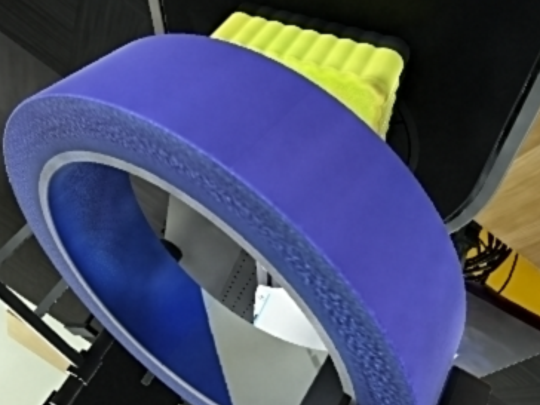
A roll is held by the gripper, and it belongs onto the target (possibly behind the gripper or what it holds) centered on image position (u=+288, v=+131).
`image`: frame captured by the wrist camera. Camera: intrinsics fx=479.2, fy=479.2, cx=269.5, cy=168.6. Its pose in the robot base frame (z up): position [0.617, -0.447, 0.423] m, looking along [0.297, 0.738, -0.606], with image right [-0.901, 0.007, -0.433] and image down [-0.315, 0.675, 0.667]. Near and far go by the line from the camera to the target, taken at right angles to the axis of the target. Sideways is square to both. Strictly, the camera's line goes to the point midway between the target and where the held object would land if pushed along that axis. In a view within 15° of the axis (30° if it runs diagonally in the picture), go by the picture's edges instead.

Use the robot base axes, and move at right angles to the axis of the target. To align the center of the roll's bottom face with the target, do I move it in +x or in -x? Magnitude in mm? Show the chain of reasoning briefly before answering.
Move right ≈ -5.4 mm, along [-0.93, 0.36, 0.00]
Move away from the camera ≈ -0.6 mm, along [0.36, 0.93, 0.00]
x: -5.4 × -0.93 + -0.6 × 0.36 = 4.8 mm
Final answer: +x, 4.8 mm
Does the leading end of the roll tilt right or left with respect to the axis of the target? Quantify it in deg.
Right, 8°
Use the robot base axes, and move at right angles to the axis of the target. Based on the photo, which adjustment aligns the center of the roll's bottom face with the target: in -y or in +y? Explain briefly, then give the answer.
Move right ≈ -5.4 mm, along [-0.93, 0.36, 0.00]
Move away from the camera ≈ -0.6 mm, along [0.36, 0.93, 0.00]
y: -5.4 × 0.36 + -0.6 × 0.93 = -2.5 mm
Final answer: -y
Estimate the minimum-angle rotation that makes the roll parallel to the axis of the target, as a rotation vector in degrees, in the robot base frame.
[-5, -7, 0]
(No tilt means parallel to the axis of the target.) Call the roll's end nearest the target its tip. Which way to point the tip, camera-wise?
Toward the camera.
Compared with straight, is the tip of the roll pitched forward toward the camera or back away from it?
The tip is pitched back away from the camera.
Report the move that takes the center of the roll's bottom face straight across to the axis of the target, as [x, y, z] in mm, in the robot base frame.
[4.9, -2.5, 0.0]
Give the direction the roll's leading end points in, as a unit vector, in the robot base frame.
[-0.12, 0.09, -0.99]
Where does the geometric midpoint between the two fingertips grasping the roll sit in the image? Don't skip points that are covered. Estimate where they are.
(405, 369)
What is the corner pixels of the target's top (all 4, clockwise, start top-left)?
(202, 33), (392, 84), (362, 215), (218, 163)
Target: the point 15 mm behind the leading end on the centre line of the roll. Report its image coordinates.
(206, 282)
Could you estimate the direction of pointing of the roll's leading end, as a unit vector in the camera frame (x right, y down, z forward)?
[0.54, -0.56, 0.63]
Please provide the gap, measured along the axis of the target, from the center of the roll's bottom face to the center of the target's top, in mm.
36.4 mm
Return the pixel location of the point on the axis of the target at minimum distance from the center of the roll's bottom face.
(226, 225)
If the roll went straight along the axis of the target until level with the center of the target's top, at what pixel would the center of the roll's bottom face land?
(303, 142)
